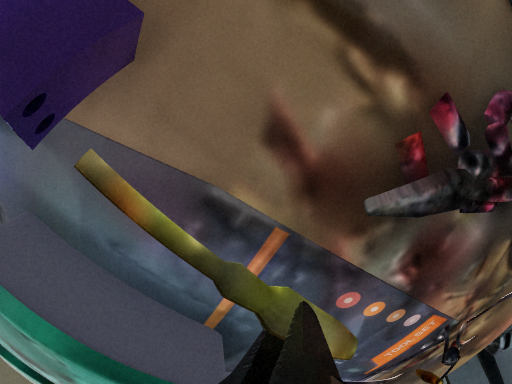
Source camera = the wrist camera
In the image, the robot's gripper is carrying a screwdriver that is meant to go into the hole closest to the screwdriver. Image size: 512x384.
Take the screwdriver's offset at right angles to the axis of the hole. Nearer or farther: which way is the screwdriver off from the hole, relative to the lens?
Farther
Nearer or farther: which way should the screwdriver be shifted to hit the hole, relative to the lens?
Nearer
